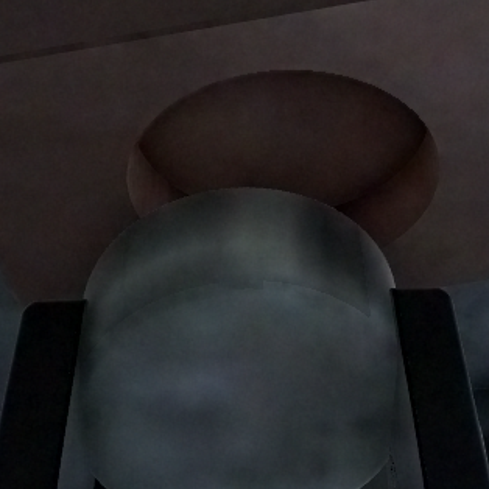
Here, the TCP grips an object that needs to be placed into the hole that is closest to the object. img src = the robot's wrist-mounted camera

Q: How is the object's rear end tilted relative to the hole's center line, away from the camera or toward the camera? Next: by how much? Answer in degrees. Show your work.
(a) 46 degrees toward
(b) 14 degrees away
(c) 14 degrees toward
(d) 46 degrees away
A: If it were straight, the object would be seen about 55° from end-on
It's seen about 41° from end-on
Its rear end leans 55 - 41 = 14° toward the camera, so its leading end points away from the camera
So: c
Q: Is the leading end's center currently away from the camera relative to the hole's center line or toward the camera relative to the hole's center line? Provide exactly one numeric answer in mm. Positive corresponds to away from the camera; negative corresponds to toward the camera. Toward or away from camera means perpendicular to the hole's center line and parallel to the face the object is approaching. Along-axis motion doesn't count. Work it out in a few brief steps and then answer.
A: Leading end at (241,313), hole at (285,180)
Gap along the axis ≈ 12.3 mm
Pushed straight in, it lands at (241,230)
Its miss has a component of 48.6 px away from the camera
Scale that way ≈ 5.24 px/mm
Offset = 48.6 / 5.24 = 9.3 mm
So: 9.3
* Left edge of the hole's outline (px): (127,185)
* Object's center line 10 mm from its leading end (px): (243,374)
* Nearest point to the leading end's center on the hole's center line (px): (288,263)
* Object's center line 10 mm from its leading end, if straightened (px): (242,388)
